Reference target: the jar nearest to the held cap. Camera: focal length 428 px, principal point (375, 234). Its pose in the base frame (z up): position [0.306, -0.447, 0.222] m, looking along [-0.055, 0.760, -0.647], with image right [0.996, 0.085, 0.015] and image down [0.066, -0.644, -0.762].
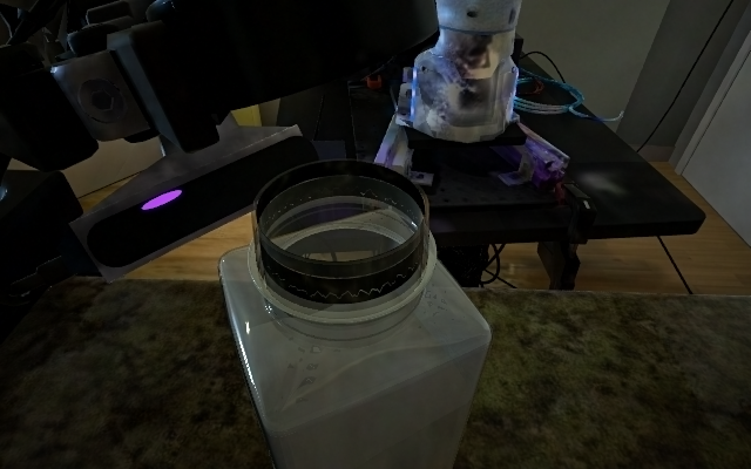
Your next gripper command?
Tilt the held cap's top 16.5 degrees to the right and 12.2 degrees nearer to the camera, pivoting on its bottom. Move the held cap 4.1 mm to the right. Then guide it straight on.
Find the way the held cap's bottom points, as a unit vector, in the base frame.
[0.32, -0.14, -0.94]
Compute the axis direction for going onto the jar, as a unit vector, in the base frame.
[0.00, 0.00, -1.00]
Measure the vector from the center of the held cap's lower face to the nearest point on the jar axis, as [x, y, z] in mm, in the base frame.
[4.1, 0.8, 0.0]
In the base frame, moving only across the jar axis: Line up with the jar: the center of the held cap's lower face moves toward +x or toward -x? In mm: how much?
+x, 4.1 mm
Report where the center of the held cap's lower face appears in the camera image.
(316, 66)
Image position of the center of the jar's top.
(341, 203)
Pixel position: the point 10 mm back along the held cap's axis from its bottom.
(298, 17)
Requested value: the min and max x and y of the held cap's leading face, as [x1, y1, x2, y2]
[195, 25, 439, 115]
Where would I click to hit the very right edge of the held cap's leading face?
(436, 25)
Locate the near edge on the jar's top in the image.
(346, 265)
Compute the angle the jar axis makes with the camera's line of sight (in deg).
53.9 degrees
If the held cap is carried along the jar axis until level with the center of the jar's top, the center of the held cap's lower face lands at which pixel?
(326, 204)
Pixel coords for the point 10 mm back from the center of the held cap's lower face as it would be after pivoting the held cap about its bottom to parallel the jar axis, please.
(312, 16)
